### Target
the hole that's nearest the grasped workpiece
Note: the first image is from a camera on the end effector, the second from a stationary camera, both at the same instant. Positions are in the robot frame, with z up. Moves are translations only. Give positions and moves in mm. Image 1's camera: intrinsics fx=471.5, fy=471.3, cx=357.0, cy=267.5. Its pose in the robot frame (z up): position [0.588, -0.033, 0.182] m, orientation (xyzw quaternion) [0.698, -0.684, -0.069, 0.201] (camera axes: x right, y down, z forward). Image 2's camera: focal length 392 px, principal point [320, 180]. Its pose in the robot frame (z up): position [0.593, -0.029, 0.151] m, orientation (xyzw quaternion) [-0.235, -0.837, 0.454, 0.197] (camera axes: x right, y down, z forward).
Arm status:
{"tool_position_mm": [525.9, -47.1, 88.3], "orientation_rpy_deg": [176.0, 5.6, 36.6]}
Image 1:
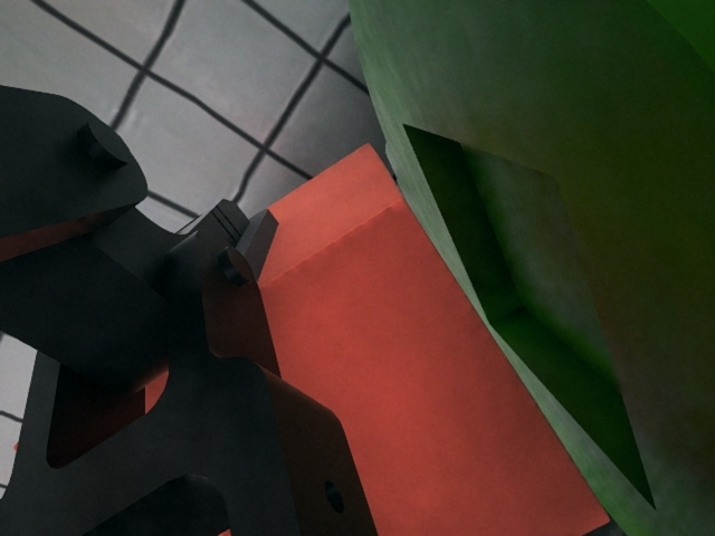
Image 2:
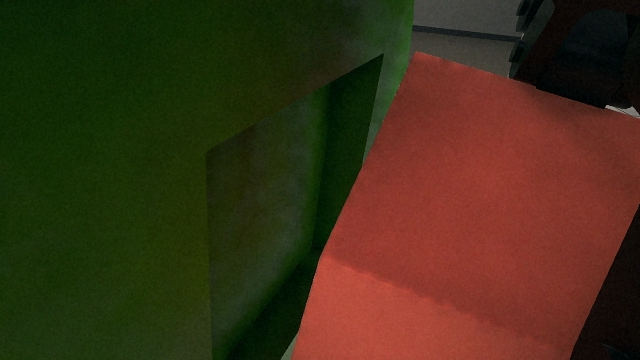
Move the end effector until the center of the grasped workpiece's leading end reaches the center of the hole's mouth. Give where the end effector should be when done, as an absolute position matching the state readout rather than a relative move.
[525.5, -58.9, 84.8]
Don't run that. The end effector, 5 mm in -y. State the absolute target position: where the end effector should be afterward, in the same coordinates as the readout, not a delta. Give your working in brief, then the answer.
Now at [525.9, -47.1, 88.3]
Move by [0.0, -5.0, 0.0]
x: 525.9 + 0.0 = 525.9
y: -47.1 - 5.0 = -52.1
z: 88.3 + 0.0 = 88.3
Answer: [525.9, -52.1, 88.3]
